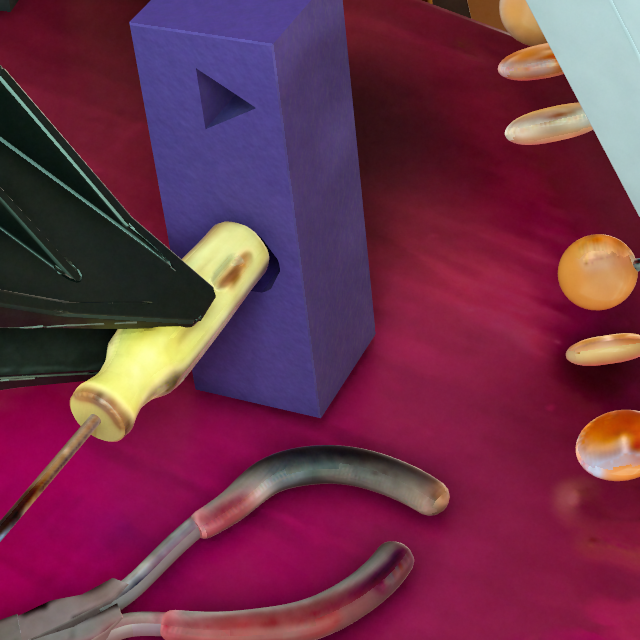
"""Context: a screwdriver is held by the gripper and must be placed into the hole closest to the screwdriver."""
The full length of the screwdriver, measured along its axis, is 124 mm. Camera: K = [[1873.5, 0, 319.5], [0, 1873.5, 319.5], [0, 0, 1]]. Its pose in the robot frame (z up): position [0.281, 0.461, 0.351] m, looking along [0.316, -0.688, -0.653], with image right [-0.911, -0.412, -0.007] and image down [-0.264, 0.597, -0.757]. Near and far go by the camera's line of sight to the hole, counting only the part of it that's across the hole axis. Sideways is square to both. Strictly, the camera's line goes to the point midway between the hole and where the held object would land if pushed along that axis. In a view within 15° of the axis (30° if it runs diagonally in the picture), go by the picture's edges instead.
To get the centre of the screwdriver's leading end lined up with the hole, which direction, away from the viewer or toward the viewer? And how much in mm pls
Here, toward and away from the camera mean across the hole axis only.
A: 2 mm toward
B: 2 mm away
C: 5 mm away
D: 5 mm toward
C
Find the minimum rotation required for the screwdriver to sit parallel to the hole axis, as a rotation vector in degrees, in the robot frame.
[3, 0, 4]
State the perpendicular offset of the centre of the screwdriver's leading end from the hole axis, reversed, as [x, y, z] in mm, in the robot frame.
[0.8, 0.0, -5.8]
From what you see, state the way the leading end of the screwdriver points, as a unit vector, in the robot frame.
[-0.07, -1.00, 0.06]
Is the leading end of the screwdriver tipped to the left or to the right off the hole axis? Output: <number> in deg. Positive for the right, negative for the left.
+2
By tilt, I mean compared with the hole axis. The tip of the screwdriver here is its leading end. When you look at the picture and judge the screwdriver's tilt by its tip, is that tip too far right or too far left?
The tip is too far right.
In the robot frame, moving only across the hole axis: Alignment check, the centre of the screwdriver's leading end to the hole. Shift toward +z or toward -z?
-z
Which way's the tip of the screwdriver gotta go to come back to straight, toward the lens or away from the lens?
Away
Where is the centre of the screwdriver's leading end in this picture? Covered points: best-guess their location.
(242, 246)
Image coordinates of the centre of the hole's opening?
(242, 259)
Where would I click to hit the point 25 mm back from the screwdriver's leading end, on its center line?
(190, 307)
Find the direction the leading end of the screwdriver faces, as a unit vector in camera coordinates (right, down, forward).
[0.48, -0.62, 0.62]
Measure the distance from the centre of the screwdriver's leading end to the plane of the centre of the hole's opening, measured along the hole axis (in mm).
2
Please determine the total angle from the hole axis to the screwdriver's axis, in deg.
5
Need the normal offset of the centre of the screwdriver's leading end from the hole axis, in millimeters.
6
